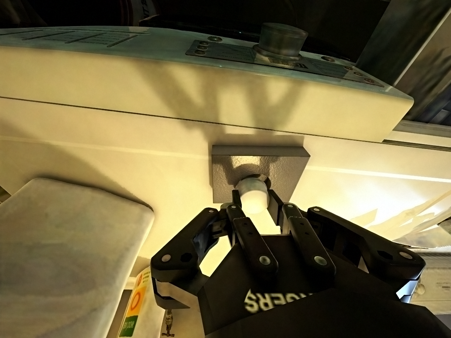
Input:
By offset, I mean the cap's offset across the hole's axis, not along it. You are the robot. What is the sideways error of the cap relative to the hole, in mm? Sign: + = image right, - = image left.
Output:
-5.1 mm
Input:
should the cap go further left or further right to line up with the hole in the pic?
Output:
further right
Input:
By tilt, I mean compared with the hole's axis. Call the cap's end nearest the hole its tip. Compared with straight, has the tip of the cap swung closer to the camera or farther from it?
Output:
farther
